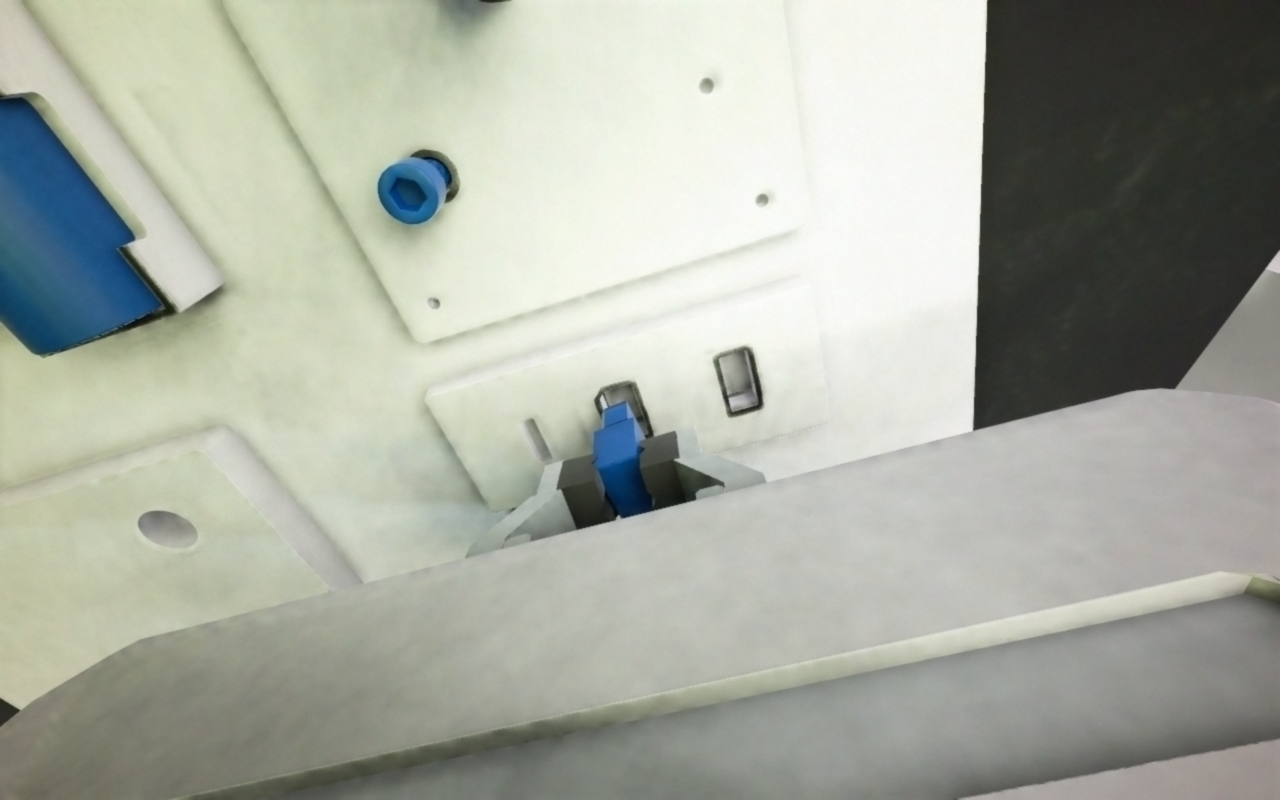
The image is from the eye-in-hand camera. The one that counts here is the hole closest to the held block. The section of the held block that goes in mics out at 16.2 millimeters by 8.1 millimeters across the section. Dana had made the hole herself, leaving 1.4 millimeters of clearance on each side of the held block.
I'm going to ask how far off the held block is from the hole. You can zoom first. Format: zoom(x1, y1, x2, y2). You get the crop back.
zoom(540, 340, 760, 560)
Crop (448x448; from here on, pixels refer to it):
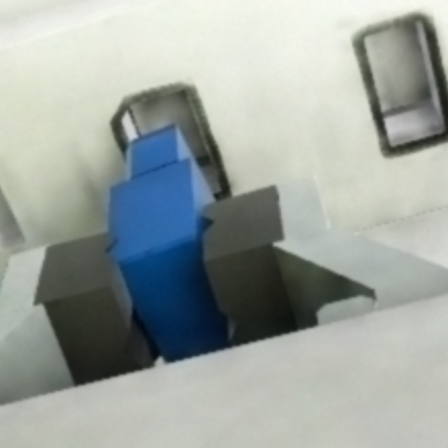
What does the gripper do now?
Roll the held block 6° clockwise, as seen from its rear end. Move the held block 4.8 mm away from the camera. Then push it straight in.
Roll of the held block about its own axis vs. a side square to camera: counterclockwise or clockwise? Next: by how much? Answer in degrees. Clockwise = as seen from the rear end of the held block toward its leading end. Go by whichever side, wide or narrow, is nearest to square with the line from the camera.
Counterclockwise, 21°
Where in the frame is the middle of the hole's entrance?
[170, 152]
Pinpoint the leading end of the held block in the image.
[172, 177]
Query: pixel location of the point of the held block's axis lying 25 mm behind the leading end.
[178, 294]
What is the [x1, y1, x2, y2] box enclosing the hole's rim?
[121, 91, 219, 207]
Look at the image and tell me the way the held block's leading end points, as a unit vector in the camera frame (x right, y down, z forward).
[-0.05, -0.53, 0.85]
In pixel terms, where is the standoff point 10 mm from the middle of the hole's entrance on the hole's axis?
[173, 191]
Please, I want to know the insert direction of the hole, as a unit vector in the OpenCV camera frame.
[-0.06, -0.54, 0.84]
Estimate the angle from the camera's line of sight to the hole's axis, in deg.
34°
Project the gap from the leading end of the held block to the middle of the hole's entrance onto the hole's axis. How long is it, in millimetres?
13.5 mm
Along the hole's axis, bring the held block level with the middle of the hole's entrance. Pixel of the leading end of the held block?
[168, 125]
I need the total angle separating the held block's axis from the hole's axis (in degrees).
1°
